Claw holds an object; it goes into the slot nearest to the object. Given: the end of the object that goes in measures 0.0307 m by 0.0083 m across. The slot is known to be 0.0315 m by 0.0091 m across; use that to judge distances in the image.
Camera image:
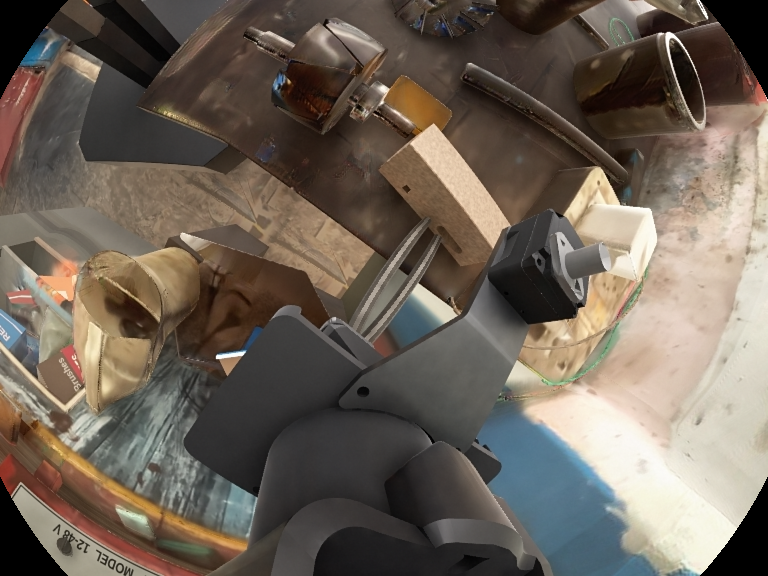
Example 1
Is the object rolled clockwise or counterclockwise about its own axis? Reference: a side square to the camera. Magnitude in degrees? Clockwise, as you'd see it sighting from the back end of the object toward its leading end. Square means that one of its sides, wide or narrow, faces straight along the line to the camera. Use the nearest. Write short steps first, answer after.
Across its leading end, its midline runs from [425, 216] to [440, 240]
Square to the camera, that would run from [420, 219] to [446, 237]
So it's rolled about 35° clockwise
So: 35° clockwise

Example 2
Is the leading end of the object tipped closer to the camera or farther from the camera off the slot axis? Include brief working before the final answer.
If it were straight, the object would be seen about 52° from end-on
It's seen about 50° from end-on
Its back end leans 52 - 50 = 2° closer to the camera, so its leading end points farther from the camera
So: Farther

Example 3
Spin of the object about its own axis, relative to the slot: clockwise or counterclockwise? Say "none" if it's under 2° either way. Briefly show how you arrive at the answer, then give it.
Across its leading end, its midline runs from [425, 216] to [440, 240]
Matched to the slot, that would run from [423, 217] to [442, 239]
So it's rolled about 12° clockwise
So: Clockwise

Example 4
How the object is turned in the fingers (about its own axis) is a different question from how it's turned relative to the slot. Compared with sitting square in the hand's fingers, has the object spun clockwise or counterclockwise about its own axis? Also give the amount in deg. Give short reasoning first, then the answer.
Across its leading end, its midline runs from [425, 216] to [440, 240]
Square in the fingers, that would run from [422, 217] to [443, 239]
So it's rolled about 19° clockwise
So: 19° clockwise

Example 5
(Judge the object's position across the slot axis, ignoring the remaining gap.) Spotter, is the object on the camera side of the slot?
Yes

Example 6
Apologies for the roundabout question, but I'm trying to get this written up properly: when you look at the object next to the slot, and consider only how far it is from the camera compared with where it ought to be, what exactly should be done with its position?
Move it farther from the camera

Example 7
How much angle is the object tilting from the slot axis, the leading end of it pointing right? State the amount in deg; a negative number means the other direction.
-1

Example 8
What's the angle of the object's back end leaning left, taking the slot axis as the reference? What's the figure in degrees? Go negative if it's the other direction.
-1
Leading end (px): [433, 228]
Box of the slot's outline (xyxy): [436, 225, 462, 253]
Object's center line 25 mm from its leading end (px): [419, 249]
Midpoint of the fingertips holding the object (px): [341, 361]
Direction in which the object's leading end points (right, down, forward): [0.52, -0.74, 0.43]
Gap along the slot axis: 2.5 mm
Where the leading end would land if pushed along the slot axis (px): [434, 226]
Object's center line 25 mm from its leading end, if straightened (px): [418, 249]
